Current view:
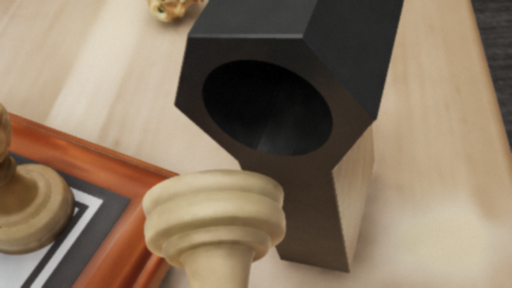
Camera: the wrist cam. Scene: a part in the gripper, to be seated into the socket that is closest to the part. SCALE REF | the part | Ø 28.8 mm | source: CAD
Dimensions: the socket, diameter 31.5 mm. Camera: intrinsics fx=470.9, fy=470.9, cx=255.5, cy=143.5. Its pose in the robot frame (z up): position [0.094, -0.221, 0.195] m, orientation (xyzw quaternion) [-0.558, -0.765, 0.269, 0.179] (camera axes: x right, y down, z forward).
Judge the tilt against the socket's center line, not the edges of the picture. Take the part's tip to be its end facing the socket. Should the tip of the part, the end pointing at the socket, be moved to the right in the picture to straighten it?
Yes

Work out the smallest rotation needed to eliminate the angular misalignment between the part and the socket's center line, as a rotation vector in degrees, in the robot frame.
[0, -8, -24]

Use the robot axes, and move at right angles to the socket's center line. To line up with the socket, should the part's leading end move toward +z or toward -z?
+z

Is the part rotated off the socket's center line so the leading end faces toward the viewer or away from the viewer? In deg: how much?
toward, 1.3°

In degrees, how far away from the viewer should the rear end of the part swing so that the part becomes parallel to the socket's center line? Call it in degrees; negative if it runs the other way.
-1.3

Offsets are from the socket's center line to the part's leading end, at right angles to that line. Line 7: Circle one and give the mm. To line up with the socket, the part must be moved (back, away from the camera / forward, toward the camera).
Forward, toward the camera, 2.9 mm

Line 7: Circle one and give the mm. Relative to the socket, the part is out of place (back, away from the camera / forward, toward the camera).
Back, away from the camera, 2.9 mm

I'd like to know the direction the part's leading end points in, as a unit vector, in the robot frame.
[-0.90, -0.41, 0.14]
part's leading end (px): [214, 199]
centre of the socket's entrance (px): [265, 112]
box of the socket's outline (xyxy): [202, 59, 332, 156]
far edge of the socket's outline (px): [249, 147]
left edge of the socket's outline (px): [202, 85]
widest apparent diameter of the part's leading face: 140 px
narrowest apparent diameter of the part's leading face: 57 px
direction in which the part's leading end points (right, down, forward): [-0.11, -0.86, 0.49]
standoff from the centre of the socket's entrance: 24.2 mm
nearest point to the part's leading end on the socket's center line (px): [229, 198]
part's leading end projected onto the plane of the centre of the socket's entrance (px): [251, 115]
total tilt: 25.4°
